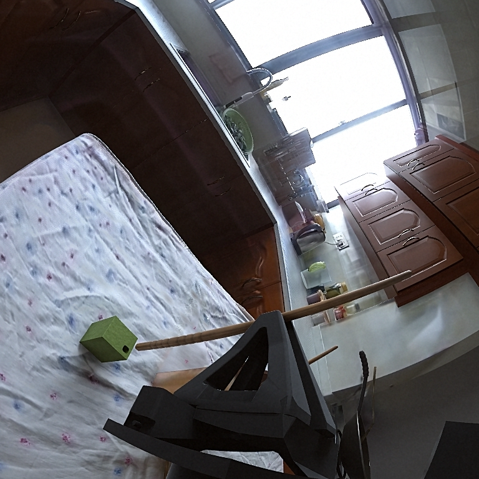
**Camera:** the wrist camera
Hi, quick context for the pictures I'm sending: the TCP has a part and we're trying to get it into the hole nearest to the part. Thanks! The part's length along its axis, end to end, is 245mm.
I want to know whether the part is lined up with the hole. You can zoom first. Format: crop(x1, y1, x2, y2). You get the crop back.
crop(100, 300, 200, 400)
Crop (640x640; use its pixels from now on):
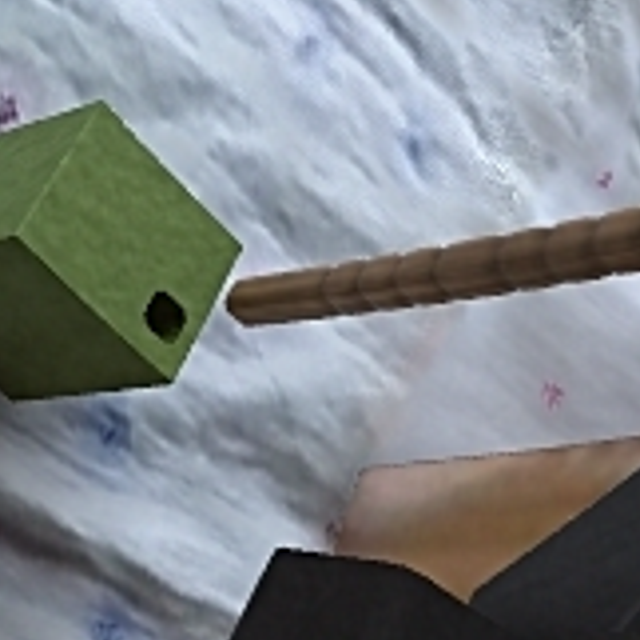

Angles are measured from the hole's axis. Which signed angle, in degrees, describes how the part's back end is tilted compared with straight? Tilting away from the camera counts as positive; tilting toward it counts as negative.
-9°

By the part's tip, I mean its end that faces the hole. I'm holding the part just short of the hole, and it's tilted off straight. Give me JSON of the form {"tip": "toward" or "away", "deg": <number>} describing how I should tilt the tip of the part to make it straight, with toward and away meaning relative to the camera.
{"tip": "toward", "deg": 9}

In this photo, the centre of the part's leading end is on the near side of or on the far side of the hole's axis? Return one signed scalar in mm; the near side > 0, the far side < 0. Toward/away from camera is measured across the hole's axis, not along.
-5.0

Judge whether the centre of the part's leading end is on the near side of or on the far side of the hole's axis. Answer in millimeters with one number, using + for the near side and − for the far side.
-5.0

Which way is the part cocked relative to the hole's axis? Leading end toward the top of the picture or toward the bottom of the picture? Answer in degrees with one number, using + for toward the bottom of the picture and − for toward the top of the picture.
-2

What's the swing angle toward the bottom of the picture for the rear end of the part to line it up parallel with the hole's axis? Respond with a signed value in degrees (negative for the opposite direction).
-2

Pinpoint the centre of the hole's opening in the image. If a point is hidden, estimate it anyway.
(165, 317)

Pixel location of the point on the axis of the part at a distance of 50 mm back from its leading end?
(429, 276)

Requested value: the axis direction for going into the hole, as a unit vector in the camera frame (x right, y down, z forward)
[-0.87, 0.38, 0.32]

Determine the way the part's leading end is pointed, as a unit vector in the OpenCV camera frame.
[-0.80, 0.38, 0.46]

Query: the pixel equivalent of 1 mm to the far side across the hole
4.5

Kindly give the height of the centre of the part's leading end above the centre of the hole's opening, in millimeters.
15.3 mm

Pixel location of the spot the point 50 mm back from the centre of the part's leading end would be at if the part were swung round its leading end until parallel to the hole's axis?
(464, 258)

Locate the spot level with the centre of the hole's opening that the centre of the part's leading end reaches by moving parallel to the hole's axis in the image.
(187, 313)
